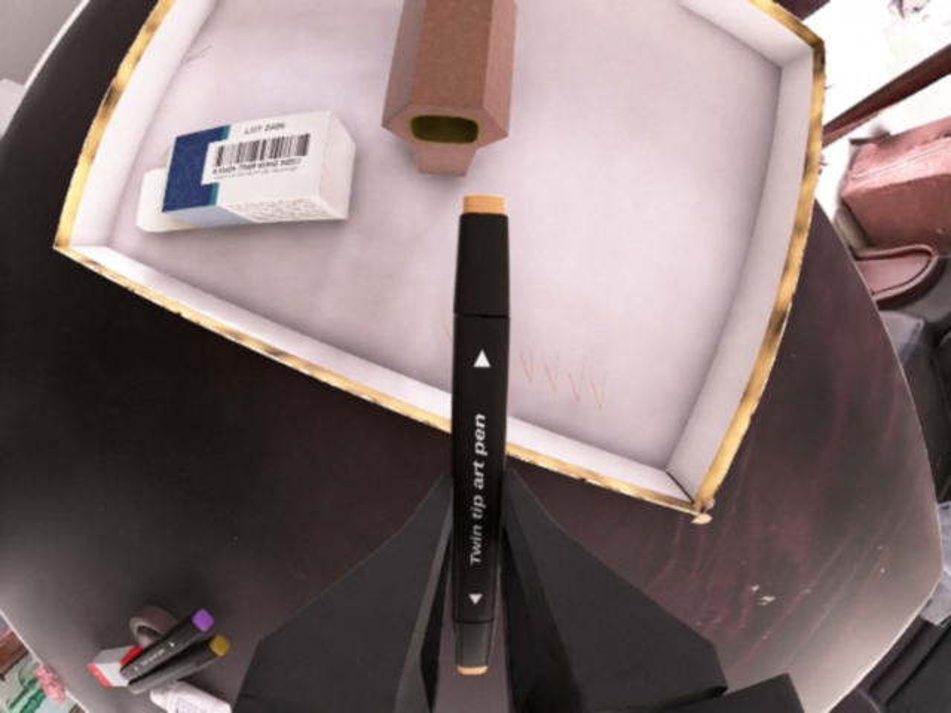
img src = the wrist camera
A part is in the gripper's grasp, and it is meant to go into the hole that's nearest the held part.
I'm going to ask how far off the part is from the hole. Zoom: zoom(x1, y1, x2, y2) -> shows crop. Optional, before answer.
zoom(300, 60, 710, 470)
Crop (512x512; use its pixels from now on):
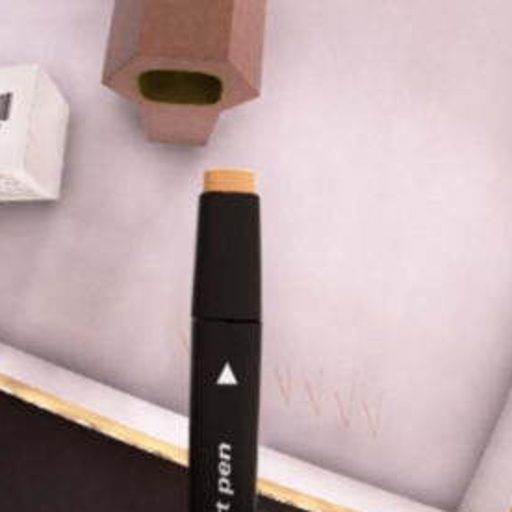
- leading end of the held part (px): (229, 173)
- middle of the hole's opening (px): (180, 88)
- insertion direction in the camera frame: [0.08, -0.99, -0.12]
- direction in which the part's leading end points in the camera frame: [0.02, -0.99, -0.13]
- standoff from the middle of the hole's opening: 25 mm
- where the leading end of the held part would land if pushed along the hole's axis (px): (237, 67)
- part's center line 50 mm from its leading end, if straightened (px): (209, 416)
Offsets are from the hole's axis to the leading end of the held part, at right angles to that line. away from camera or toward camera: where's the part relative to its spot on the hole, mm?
toward camera, 15 mm
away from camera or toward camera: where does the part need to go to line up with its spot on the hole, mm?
away from camera, 15 mm
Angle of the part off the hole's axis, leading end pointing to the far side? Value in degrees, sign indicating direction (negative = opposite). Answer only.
0
